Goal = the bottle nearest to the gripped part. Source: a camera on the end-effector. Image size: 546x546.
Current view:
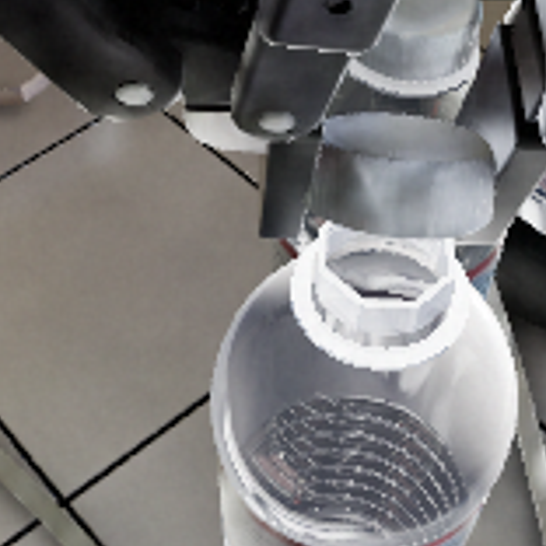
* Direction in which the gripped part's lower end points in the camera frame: [-0.02, 0.90, 0.43]

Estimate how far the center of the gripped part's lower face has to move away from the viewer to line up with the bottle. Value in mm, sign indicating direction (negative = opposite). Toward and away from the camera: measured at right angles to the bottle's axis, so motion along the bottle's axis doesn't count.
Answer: 0.5

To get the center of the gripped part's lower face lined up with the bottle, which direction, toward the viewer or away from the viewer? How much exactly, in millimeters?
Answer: 0.5 mm away
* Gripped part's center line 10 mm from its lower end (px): (402, 144)
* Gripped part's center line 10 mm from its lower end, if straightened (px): (403, 160)

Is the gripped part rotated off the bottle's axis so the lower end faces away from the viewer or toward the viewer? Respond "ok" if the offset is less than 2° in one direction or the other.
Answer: Toward

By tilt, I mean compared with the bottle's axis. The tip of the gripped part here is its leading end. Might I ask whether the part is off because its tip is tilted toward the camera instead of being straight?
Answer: Yes
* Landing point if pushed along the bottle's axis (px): (389, 253)
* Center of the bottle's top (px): (386, 251)
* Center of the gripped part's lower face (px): (396, 205)
